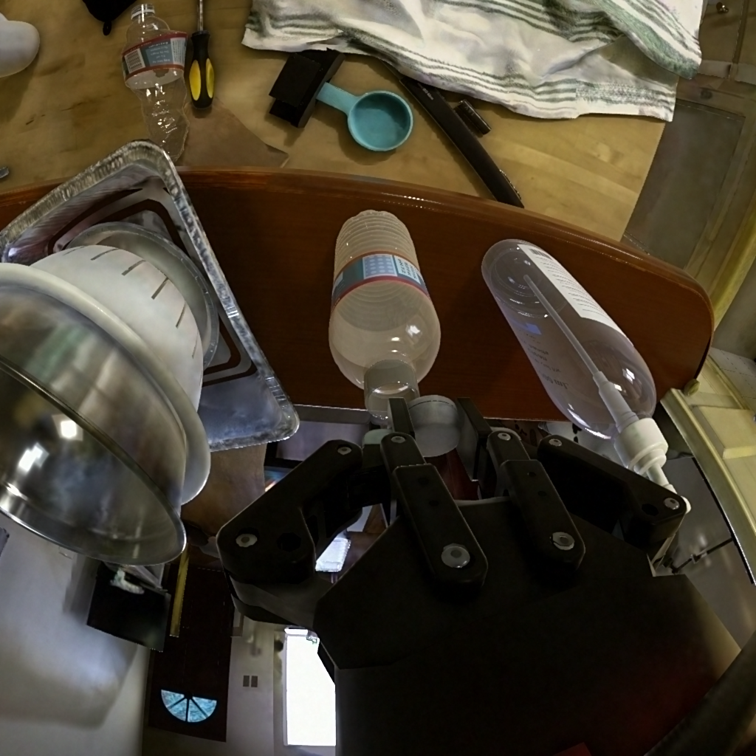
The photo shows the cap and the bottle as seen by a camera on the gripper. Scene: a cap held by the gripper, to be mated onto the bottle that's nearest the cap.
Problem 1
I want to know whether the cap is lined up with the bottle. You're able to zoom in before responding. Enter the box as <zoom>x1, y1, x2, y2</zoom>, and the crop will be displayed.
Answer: <zoom>340, 280, 570, 510</zoom>
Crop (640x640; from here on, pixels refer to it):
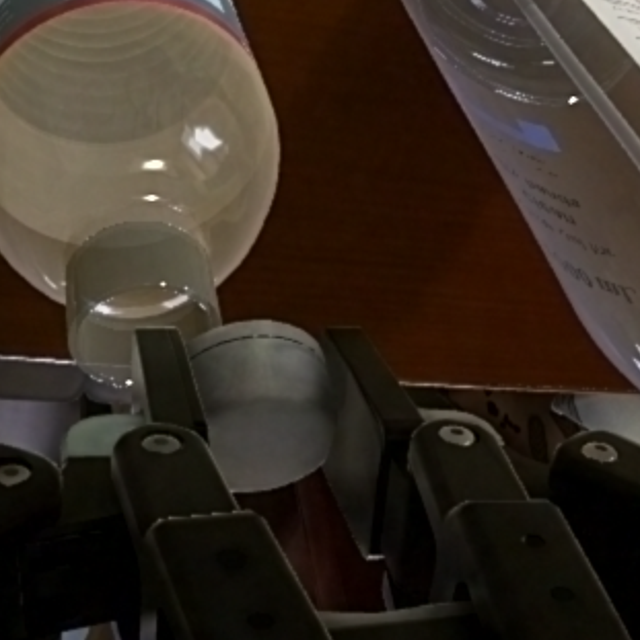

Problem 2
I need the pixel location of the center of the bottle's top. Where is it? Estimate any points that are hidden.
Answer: (145, 339)

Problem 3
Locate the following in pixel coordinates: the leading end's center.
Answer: (244, 374)

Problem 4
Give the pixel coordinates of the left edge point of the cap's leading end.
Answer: (164, 387)

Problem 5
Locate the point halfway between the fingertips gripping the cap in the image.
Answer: (244, 376)

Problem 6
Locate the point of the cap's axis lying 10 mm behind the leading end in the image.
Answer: (254, 421)

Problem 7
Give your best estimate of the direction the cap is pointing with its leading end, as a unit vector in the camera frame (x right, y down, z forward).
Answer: [-0.06, -0.68, 0.73]

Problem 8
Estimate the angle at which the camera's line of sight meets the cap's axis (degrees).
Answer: 49.8

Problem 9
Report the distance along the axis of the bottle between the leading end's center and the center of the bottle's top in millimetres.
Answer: 8 mm

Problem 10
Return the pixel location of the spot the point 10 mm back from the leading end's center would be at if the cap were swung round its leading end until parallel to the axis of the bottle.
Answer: (254, 421)

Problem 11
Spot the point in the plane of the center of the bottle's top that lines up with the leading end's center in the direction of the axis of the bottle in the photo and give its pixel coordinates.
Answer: (237, 337)

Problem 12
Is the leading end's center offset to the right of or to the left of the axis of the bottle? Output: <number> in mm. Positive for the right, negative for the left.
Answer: 15

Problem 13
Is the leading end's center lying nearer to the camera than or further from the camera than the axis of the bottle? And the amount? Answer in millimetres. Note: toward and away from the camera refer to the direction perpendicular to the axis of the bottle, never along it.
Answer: 3 mm further

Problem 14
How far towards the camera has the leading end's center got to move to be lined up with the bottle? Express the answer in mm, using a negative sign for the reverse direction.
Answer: 3

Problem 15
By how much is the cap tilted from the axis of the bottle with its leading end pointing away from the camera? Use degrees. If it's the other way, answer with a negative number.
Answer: -0.5
